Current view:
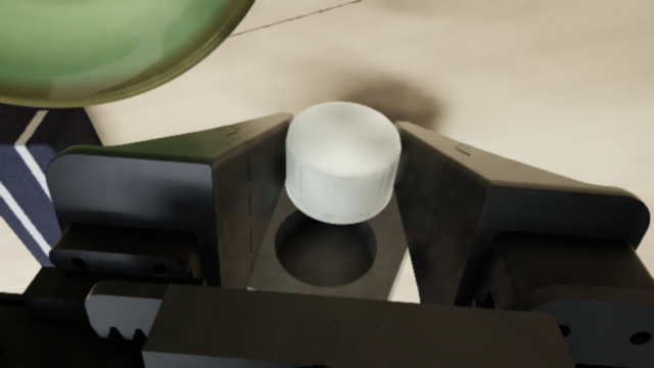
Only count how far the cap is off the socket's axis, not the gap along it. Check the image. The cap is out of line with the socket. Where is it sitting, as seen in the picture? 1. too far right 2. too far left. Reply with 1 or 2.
1
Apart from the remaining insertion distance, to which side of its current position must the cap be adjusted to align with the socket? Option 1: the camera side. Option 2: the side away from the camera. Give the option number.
2
